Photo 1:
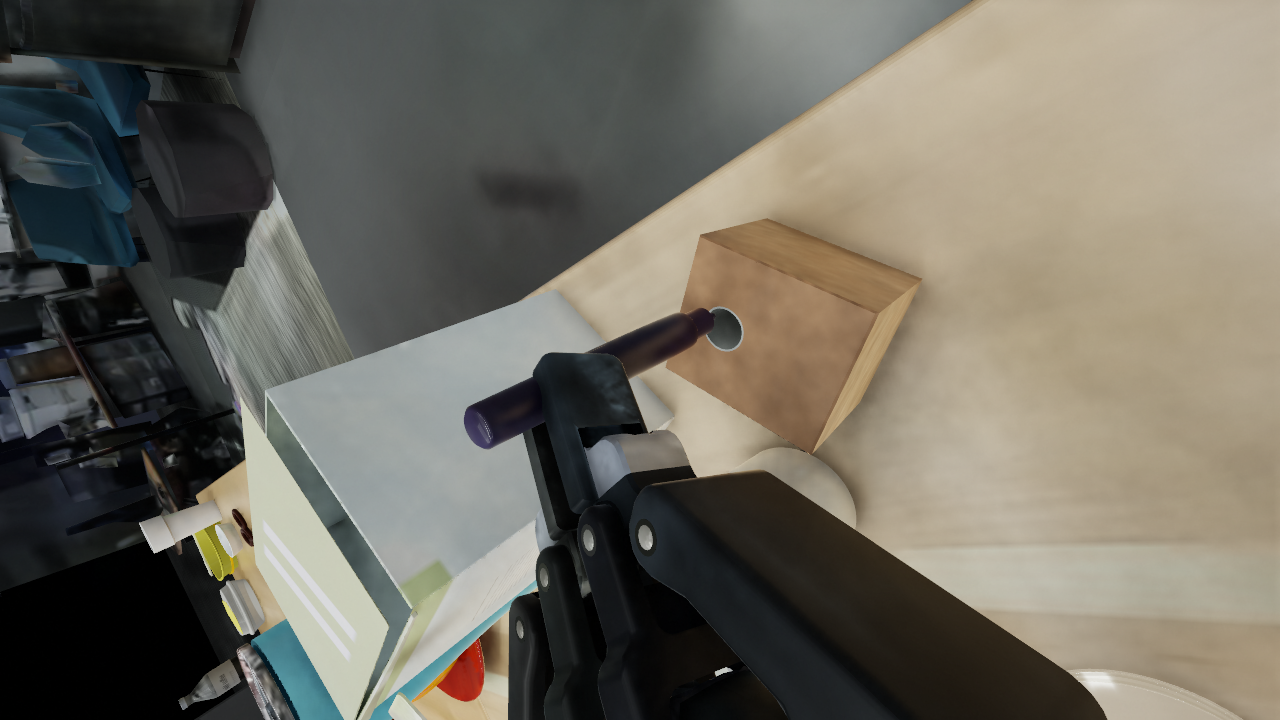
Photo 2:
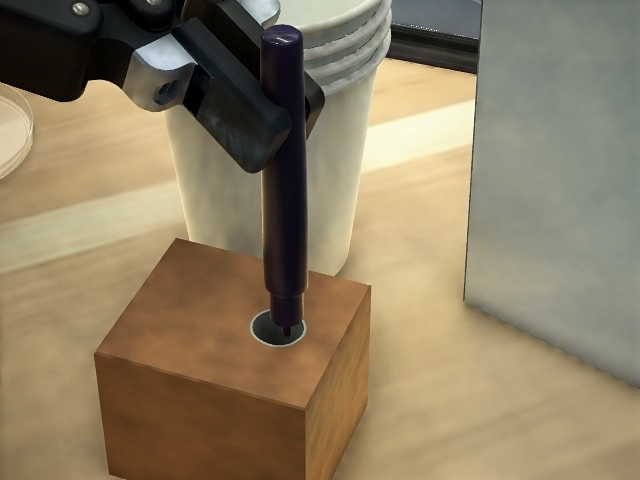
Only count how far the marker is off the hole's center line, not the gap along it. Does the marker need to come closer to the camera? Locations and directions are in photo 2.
No.

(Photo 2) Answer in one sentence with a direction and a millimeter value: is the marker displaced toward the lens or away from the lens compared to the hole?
It is displaced 5.1 mm toward the lens.

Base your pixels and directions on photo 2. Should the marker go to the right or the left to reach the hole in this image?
The left
